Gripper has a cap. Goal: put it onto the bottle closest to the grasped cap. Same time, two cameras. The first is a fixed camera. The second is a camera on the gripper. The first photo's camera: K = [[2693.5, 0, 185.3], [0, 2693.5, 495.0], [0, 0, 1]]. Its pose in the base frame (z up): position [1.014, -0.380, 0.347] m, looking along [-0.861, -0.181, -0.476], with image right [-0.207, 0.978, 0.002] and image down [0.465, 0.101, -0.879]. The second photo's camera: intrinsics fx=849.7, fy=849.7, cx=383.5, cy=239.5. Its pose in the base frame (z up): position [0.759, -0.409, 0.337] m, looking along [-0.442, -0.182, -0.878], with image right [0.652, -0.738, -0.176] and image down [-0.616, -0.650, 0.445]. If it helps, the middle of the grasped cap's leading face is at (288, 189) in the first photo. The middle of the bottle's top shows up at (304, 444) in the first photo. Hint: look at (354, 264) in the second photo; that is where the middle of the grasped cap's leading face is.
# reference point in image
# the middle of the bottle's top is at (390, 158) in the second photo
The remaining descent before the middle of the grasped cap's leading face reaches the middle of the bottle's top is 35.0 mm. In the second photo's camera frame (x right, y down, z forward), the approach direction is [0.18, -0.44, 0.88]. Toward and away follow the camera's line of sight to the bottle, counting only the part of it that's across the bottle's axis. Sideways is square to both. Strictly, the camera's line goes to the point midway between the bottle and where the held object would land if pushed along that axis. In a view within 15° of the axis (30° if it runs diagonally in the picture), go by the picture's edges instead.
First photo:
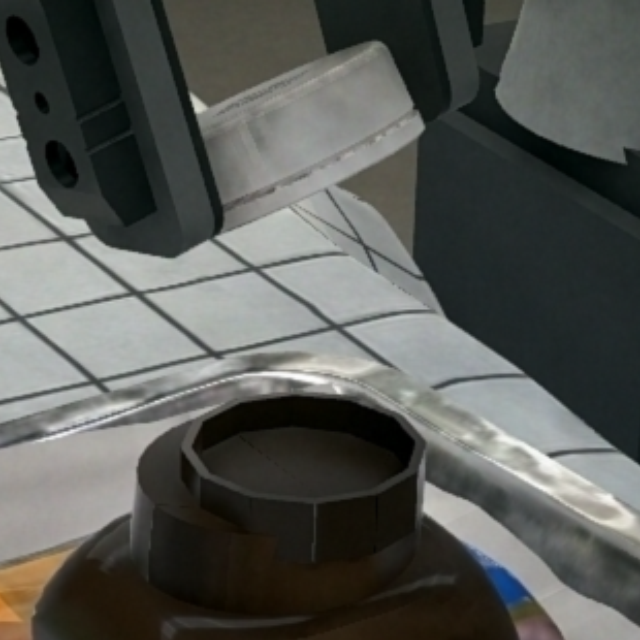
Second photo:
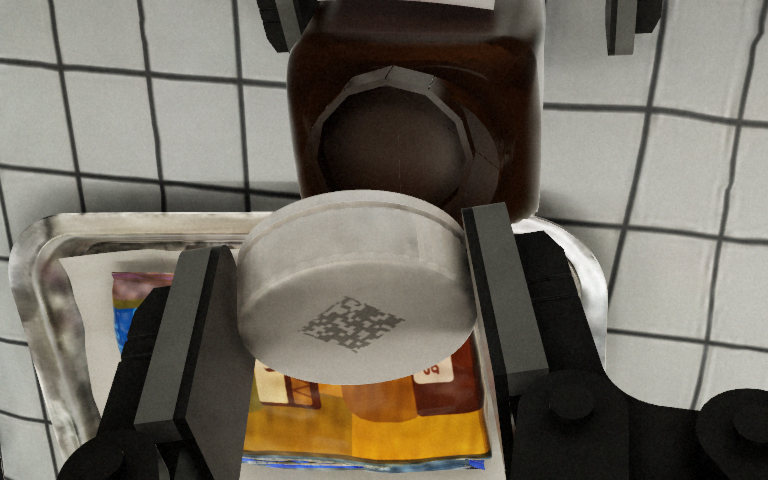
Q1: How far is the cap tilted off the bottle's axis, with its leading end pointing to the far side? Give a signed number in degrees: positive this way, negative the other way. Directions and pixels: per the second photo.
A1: -20
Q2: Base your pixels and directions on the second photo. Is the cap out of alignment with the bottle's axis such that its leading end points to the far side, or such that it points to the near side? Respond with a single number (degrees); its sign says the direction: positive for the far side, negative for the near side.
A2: -20
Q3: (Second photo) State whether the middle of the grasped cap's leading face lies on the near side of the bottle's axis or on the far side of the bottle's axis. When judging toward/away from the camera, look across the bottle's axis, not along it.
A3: far side
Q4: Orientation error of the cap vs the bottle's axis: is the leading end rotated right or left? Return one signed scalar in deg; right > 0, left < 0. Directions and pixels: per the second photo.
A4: -22
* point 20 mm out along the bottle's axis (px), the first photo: (307, 309)
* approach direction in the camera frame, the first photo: [0.00, 0.88, 0.48]
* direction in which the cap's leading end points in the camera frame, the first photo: [0.41, 0.89, 0.18]
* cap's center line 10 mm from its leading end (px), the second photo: (358, 315)
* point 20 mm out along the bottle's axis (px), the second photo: (371, 198)
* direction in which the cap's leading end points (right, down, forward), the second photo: [-0.08, -0.79, 0.61]
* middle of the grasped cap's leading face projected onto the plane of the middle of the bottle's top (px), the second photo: (390, 183)
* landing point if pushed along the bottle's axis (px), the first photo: (283, 428)
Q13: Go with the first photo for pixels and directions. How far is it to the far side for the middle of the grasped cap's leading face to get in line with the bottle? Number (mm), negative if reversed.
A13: -4.6
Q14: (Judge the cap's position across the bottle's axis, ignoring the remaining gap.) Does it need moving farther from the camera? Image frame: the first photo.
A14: No.
